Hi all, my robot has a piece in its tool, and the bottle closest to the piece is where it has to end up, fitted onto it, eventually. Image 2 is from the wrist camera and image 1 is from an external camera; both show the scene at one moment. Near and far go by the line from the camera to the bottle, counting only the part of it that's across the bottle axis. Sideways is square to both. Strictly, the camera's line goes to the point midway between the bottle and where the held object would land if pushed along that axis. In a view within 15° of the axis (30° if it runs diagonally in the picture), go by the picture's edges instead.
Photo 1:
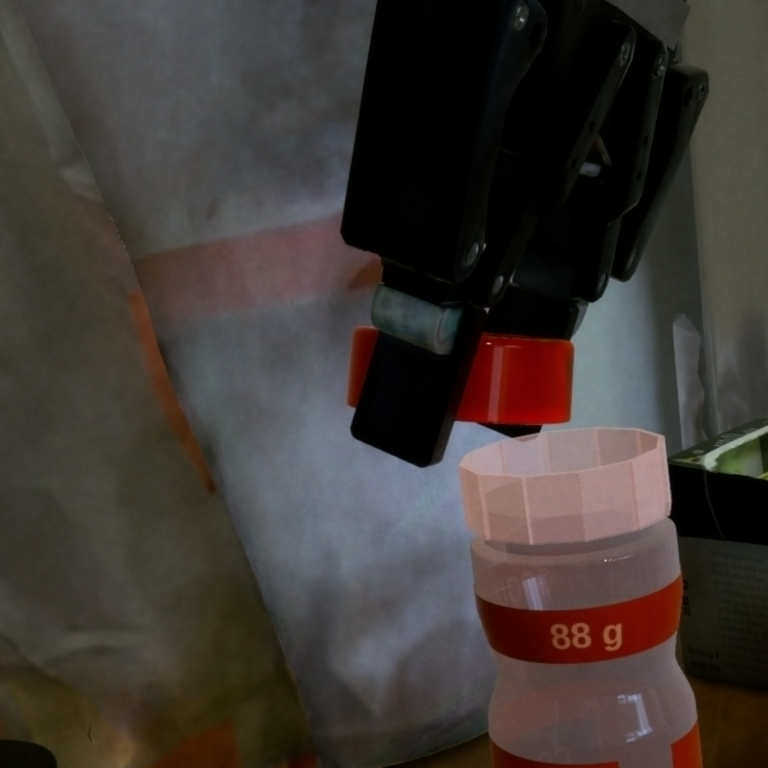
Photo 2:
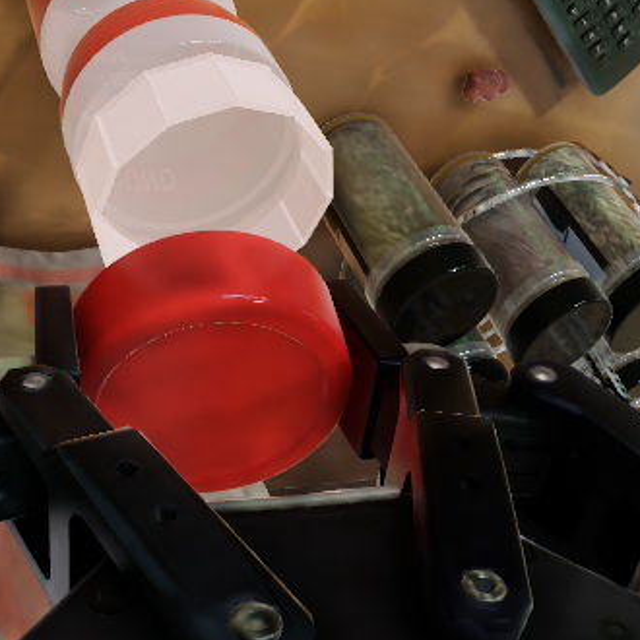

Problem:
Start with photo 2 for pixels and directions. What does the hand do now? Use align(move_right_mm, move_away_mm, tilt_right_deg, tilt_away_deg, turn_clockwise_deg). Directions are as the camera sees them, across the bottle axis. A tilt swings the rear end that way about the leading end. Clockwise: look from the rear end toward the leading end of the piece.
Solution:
align(12.6, -23.3, 7, 11, 0)
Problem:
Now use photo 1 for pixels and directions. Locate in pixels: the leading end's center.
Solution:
(458, 412)
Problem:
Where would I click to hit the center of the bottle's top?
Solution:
(561, 450)
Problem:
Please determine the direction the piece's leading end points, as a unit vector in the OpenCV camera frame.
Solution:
[-0.07, 1.00, 0.05]
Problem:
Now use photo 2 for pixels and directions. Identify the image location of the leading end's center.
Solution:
(201, 339)
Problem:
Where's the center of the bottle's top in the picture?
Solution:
(218, 208)
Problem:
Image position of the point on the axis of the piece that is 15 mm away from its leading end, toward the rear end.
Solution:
(210, 393)
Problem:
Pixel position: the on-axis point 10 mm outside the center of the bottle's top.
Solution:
(235, 244)
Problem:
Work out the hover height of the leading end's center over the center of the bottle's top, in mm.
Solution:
9.5 mm
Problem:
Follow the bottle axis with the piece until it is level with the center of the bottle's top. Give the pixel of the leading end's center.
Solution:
(189, 304)
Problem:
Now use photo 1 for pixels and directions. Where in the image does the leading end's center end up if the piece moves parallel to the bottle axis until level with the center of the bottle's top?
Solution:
(463, 451)
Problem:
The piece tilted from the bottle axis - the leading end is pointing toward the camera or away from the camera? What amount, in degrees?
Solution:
Toward, 6°
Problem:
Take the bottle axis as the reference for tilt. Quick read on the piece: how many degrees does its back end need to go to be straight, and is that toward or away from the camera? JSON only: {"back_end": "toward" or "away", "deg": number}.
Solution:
{"back_end": "toward", "deg": 6}
